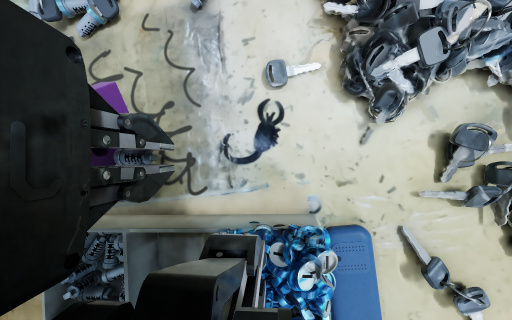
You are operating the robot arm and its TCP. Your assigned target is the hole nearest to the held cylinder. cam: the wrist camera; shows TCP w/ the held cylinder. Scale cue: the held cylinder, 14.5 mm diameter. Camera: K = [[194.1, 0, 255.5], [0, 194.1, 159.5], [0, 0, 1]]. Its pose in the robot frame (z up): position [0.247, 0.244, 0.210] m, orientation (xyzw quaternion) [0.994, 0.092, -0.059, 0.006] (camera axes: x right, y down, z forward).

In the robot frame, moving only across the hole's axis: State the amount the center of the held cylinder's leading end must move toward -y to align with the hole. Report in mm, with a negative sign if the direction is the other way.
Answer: -8
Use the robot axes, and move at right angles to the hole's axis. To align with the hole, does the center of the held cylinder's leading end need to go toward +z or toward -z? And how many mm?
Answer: 4 mm +z
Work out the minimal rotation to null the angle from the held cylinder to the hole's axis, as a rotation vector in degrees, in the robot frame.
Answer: [0, 2, 0]
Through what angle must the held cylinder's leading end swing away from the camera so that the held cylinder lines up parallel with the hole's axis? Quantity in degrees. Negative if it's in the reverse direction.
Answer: -2
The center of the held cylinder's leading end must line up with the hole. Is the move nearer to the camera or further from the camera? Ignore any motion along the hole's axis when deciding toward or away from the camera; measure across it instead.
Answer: nearer
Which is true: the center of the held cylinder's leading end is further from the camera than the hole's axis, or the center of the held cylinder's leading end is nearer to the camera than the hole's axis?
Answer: further
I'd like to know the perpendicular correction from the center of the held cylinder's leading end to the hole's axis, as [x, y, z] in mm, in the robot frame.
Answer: [-1.3, 8.0, 4.3]
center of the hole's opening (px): (101, 146)
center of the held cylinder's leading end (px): (120, 156)
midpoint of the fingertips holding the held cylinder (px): (156, 157)
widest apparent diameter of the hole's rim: 21 px
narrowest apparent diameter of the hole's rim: 19 px
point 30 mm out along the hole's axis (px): (134, 147)
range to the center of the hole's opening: 20.5 cm
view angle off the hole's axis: 45 degrees
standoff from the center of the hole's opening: 14 mm
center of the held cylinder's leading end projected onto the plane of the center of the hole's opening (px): (105, 156)
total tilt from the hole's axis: 2 degrees
